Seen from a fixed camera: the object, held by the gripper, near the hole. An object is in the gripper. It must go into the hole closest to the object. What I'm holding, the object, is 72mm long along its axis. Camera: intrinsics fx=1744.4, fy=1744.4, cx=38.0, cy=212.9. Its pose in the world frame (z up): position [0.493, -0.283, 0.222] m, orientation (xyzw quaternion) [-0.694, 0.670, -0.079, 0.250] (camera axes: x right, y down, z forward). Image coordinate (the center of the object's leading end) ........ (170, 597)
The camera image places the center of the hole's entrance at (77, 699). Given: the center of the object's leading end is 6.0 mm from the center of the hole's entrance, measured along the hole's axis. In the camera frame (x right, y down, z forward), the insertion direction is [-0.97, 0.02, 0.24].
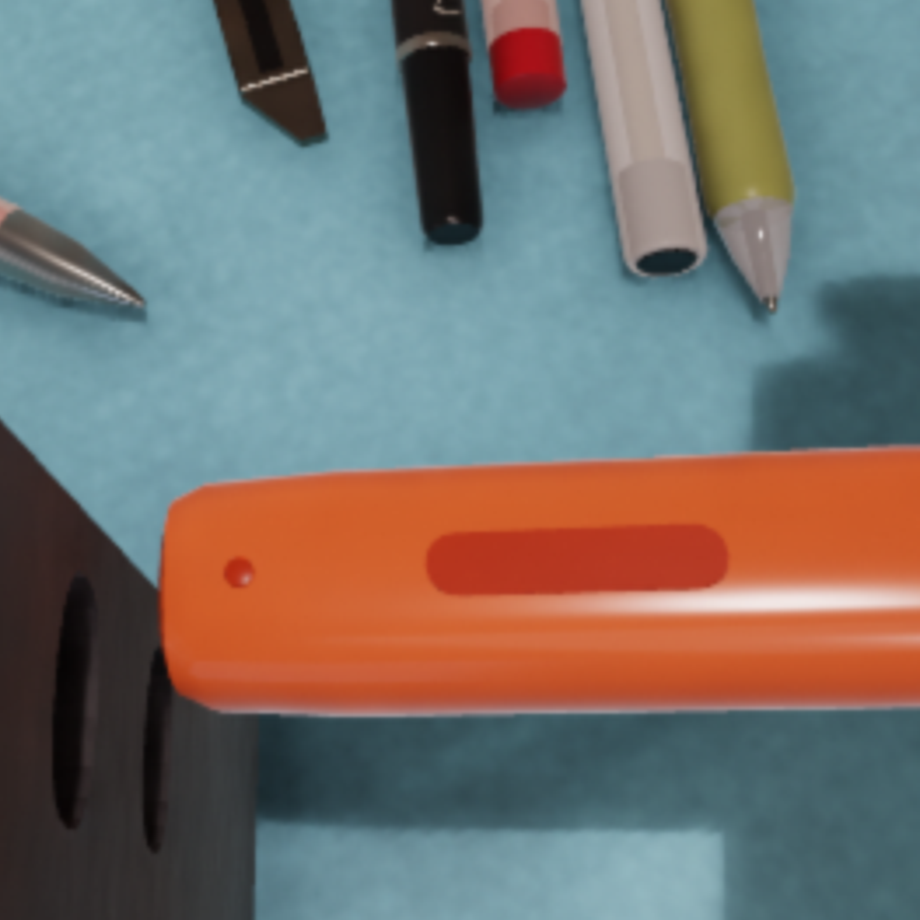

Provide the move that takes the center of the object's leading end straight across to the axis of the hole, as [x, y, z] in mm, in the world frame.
[-7.2, 0.0, 0.1]
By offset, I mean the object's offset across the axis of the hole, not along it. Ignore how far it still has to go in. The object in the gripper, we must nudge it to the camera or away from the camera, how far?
To the camera, 1.7 mm.
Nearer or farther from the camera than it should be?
farther
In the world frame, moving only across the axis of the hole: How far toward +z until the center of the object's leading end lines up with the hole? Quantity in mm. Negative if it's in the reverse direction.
0.1
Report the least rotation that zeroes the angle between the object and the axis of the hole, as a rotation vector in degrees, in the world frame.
[4, 0, -2]
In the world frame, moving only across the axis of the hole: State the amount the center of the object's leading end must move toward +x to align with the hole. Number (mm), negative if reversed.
-7.2
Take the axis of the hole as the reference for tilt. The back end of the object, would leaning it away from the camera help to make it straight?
Yes
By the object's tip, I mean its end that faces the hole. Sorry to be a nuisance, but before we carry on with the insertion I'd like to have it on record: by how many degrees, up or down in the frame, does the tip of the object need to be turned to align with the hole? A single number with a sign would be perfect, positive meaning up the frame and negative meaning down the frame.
+3.2°
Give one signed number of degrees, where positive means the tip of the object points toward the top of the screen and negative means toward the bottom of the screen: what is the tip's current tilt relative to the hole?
-3.2
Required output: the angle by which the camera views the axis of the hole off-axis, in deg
77.4
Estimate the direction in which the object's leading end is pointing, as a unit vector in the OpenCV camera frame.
[-0.96, 0.09, 0.28]
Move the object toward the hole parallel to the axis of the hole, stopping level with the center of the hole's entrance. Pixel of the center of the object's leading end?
(85, 595)
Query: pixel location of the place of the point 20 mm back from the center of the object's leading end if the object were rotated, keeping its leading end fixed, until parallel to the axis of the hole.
(467, 606)
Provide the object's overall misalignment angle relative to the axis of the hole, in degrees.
4.6
